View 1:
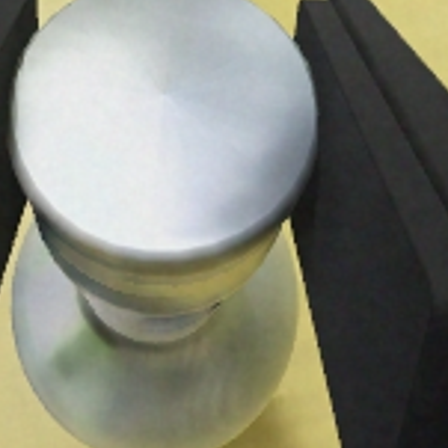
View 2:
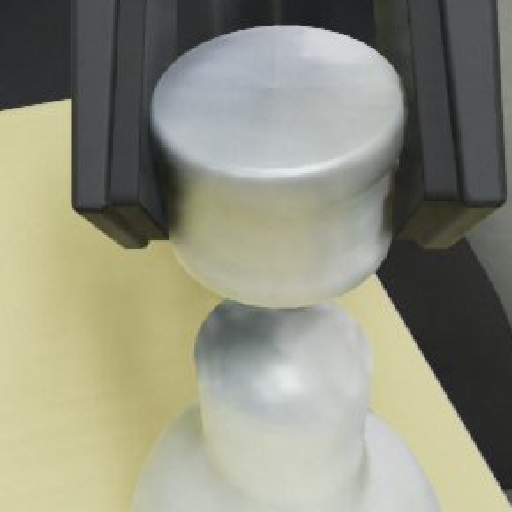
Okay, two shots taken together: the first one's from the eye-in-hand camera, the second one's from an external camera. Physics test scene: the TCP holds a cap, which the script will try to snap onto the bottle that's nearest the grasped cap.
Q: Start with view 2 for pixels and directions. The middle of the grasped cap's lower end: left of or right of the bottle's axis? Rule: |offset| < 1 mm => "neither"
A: neither
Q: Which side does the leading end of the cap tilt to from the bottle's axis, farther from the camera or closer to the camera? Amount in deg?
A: Farther, 5°
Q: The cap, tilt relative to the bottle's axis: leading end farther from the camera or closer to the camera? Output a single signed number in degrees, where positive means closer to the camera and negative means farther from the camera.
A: -5
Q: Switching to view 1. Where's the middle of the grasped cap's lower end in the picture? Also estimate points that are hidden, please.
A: x=158, y=183
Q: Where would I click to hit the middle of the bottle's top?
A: x=155, y=230
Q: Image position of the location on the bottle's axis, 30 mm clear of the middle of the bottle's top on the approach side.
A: x=155, y=172
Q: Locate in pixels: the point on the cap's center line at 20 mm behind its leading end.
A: x=163, y=105
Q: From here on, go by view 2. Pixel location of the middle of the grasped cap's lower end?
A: x=276, y=224
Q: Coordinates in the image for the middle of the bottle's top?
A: x=280, y=349
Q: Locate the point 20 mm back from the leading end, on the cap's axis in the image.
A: x=273, y=104
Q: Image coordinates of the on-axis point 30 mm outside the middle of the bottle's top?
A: x=279, y=202
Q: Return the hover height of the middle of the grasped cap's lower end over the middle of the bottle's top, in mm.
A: 26.0 mm
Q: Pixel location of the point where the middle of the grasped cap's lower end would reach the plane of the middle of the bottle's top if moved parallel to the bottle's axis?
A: x=278, y=349
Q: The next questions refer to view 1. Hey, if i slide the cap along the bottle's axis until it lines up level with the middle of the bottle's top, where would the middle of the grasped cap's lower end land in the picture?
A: x=157, y=231
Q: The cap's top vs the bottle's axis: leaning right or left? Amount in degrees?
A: Right, 1°
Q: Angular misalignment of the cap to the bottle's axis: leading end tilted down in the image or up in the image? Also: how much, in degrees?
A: Down, 5°
